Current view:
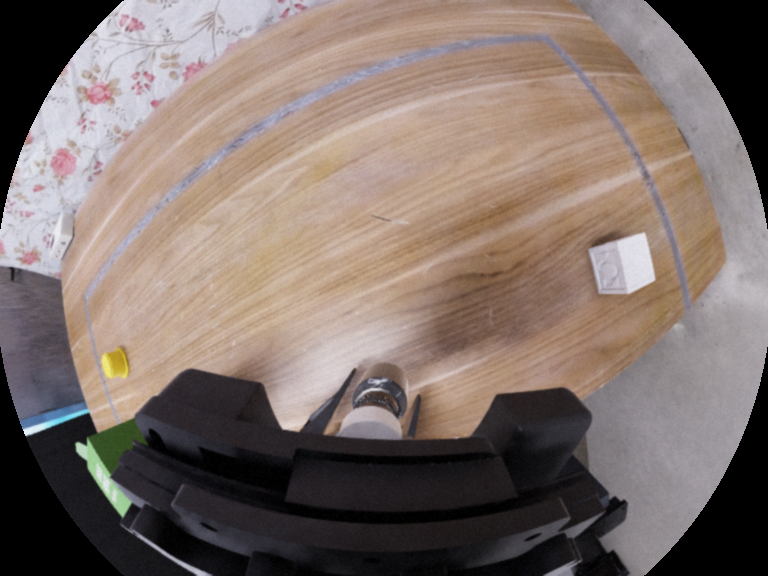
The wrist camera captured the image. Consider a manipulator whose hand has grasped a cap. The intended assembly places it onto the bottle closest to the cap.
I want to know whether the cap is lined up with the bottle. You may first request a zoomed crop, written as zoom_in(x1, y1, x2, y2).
zoom_in(310, 360, 430, 480)
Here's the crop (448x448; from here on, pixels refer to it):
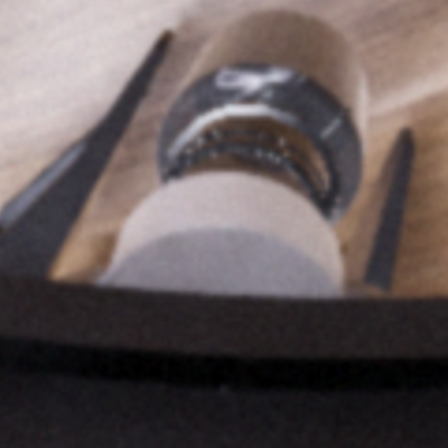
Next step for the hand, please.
Swing the cap's back end 5.4° left, pivoting on its leading end. Move the cap 0.6 mm left and 6.2 mm farther from the camera. Then push it straight on.
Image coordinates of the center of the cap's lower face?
(228, 269)
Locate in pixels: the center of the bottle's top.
(240, 219)
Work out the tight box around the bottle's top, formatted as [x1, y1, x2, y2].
[156, 143, 325, 290]
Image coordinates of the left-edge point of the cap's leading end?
(117, 240)
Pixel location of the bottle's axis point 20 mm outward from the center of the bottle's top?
(224, 269)
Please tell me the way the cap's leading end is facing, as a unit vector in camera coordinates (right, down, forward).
[0.01, 0.00, 1.00]
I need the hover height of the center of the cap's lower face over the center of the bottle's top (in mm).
30.1 mm
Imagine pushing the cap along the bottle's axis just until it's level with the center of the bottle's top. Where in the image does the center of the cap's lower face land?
(251, 194)
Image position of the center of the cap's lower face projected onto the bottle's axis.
(215, 297)
